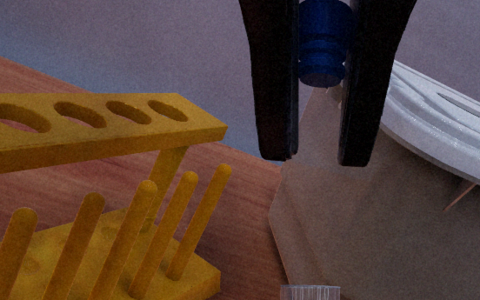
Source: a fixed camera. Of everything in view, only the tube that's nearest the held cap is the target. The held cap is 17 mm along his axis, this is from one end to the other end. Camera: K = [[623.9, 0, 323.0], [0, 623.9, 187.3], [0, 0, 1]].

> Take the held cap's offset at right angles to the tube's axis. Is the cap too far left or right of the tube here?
right
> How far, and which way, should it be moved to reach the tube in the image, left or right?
1 mm left
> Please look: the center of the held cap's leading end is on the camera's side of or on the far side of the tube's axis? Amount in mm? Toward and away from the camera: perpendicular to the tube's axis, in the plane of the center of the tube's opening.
Hard to tell from this view: probably between 11 mm to the camera's side and 13 mm to the far side. I'd look again from closer, or from another side.
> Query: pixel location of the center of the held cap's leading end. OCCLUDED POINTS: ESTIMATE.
[320, 80]
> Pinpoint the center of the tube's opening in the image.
[310, 286]
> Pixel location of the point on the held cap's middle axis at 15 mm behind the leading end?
[323, 17]
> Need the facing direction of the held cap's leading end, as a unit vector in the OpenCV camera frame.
[-0.05, 0.98, -0.19]
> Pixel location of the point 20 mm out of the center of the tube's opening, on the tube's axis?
[313, 188]
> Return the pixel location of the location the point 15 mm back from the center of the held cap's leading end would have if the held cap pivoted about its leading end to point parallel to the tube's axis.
[322, 18]
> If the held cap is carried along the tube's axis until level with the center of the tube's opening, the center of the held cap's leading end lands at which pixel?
[313, 287]
